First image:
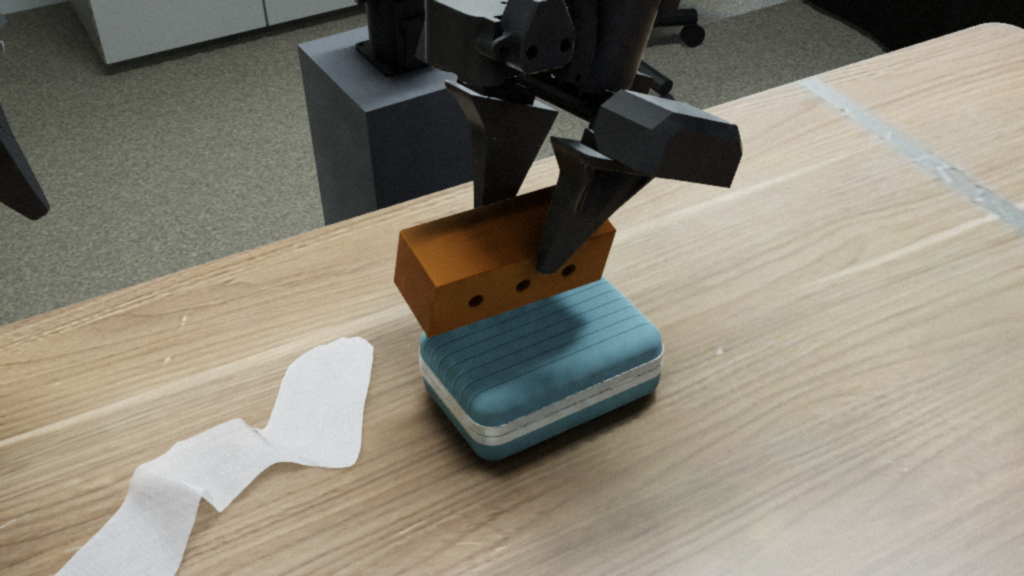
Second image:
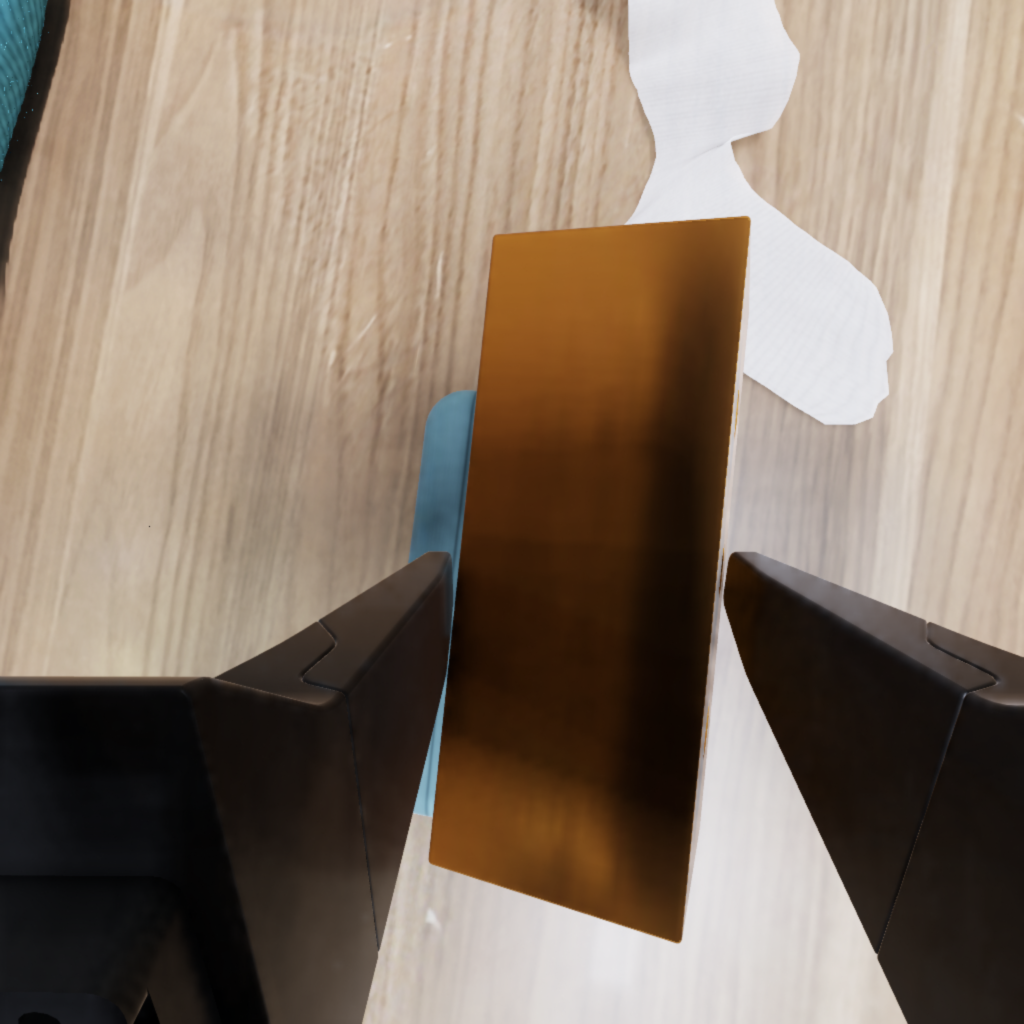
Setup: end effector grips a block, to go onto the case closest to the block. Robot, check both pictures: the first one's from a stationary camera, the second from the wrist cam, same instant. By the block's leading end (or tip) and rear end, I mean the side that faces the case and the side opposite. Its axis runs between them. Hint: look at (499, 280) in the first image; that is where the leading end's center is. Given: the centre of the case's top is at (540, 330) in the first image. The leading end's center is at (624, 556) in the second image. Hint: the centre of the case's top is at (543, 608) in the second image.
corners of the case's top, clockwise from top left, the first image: (422, 328), (589, 265), (660, 332), (484, 405)
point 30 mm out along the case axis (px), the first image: (539, 286)
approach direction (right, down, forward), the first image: [0.03, 0.79, 0.62]
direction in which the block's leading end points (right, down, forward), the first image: [-0.15, 0.65, 0.75]
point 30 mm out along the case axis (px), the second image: (537, 618)
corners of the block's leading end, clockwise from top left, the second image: (558, 315), (749, 310), (699, 829), (511, 780)
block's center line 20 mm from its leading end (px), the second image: (604, 558)
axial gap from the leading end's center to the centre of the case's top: 2.9 cm
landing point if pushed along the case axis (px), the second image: (614, 558)
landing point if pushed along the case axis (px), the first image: (500, 322)
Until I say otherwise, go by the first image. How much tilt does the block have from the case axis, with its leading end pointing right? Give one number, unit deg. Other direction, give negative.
-10
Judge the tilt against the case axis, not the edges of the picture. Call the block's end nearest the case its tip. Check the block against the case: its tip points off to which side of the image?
Left
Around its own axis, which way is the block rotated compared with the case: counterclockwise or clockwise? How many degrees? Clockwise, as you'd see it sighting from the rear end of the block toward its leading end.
0°
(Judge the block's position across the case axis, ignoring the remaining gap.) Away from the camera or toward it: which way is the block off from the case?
away
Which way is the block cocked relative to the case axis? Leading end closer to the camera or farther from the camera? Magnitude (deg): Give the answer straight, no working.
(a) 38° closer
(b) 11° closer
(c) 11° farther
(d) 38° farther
c
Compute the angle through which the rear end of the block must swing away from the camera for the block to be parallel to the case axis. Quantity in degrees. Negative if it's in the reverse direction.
11
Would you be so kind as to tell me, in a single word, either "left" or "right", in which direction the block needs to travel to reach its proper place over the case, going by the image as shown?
right
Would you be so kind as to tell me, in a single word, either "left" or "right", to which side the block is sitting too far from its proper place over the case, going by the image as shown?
left
